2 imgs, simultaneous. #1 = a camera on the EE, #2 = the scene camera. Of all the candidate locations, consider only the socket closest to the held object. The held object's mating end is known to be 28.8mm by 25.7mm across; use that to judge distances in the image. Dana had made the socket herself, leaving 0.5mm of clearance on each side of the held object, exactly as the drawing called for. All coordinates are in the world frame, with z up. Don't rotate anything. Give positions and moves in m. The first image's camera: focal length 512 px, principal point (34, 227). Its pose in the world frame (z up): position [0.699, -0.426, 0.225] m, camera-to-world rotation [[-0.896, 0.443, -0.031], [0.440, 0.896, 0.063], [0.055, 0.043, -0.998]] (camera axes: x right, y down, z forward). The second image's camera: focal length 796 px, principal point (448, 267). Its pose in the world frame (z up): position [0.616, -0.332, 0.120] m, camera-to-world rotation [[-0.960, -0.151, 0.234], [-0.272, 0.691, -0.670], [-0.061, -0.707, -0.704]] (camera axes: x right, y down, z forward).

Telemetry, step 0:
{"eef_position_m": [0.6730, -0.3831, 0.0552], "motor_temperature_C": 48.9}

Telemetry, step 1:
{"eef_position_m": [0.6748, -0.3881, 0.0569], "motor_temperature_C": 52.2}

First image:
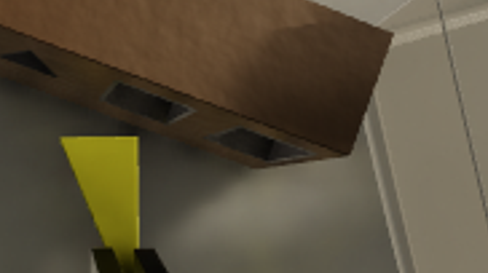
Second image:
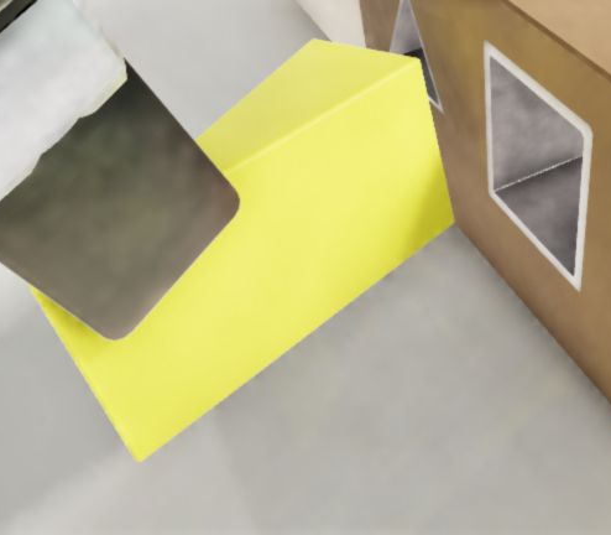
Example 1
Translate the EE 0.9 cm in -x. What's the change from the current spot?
[-0.0090, 0.0000, 0.0000]
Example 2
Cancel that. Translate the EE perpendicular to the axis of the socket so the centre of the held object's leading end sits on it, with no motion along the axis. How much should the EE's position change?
[-0.0085, 0.0086, -0.0086]
